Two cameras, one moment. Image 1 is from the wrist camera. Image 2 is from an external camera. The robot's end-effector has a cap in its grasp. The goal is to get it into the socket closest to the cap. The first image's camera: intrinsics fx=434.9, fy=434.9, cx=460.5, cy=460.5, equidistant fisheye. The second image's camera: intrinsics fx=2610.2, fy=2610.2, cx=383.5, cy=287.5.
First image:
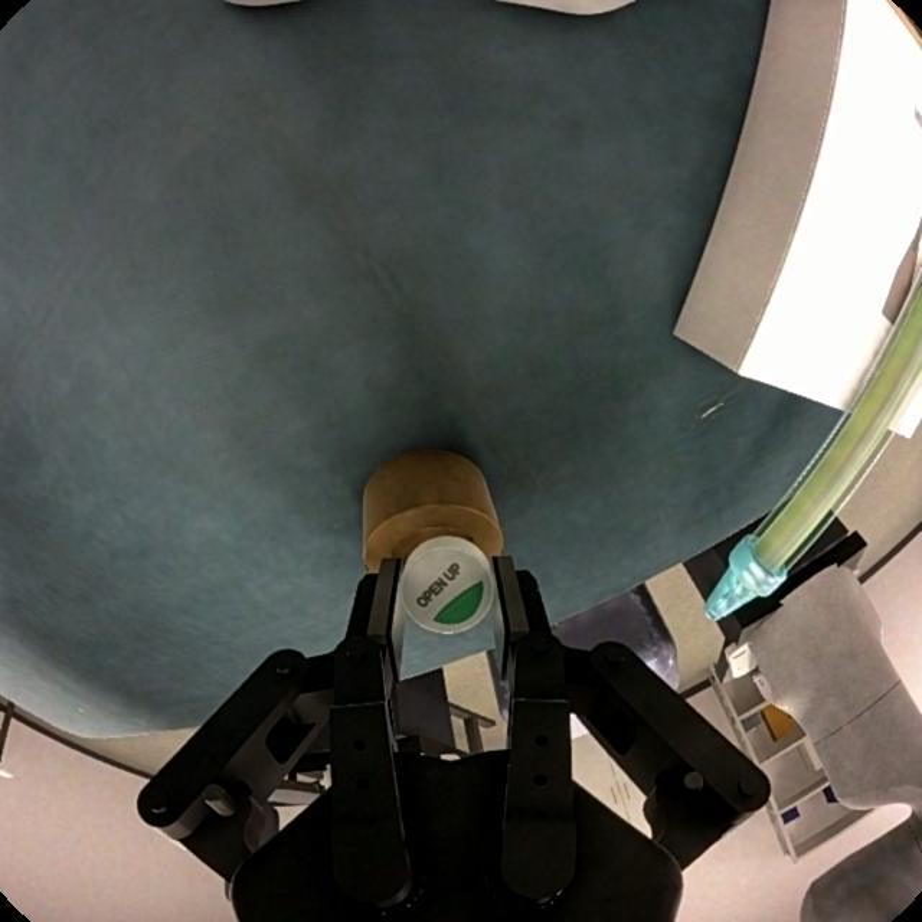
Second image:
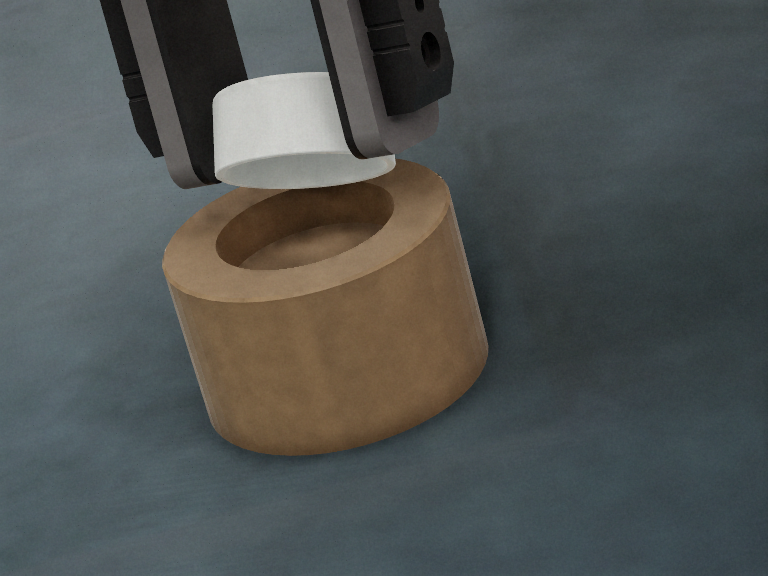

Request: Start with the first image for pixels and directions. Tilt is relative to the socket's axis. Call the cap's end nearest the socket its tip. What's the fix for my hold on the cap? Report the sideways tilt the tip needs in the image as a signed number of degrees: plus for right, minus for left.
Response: -4°

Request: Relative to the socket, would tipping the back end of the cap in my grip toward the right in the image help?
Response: Yes

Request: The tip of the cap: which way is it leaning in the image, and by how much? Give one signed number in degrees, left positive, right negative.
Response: -4°

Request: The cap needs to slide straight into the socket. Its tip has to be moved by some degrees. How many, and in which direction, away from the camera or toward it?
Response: 37 degrees, toward the camera.

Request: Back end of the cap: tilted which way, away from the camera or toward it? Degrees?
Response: Toward the camera, 37°

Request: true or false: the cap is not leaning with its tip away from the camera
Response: false

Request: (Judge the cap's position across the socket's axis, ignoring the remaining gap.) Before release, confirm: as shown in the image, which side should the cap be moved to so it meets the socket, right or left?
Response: Left

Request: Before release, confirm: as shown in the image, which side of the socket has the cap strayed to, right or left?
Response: Right
